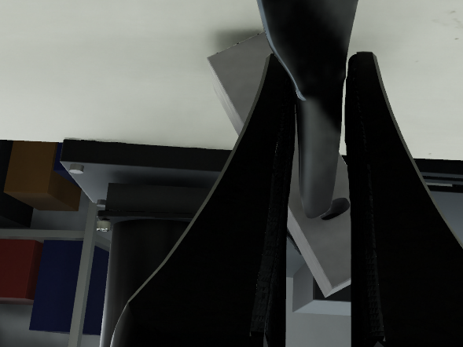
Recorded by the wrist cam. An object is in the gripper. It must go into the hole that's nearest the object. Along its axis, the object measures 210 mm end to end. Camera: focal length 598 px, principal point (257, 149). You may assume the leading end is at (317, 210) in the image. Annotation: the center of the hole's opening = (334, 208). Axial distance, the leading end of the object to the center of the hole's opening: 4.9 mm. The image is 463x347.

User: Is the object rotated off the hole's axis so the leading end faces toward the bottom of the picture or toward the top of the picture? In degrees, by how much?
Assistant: 0°

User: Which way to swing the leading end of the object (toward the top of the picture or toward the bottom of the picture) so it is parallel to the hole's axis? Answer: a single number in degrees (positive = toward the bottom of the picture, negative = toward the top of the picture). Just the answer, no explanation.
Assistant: 0

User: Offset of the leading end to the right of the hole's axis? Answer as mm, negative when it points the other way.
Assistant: -7

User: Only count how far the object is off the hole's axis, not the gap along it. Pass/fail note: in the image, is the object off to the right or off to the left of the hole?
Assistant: Off to the left

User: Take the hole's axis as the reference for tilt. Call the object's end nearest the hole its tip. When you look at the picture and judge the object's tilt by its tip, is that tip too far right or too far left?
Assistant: The tip is too far right.

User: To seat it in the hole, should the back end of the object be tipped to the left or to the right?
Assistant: right

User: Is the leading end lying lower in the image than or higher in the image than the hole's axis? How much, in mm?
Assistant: 2 mm lower

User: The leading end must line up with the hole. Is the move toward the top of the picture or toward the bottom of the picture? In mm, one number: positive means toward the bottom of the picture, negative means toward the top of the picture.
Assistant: -2

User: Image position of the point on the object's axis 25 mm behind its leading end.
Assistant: (317, 192)

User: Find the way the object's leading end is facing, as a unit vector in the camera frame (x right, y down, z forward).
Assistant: [0.09, 0.33, 0.94]

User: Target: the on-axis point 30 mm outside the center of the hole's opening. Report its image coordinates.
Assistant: (342, 186)

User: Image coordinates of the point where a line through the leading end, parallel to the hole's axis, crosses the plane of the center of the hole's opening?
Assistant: (316, 213)

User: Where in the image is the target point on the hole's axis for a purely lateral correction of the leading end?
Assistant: (335, 205)
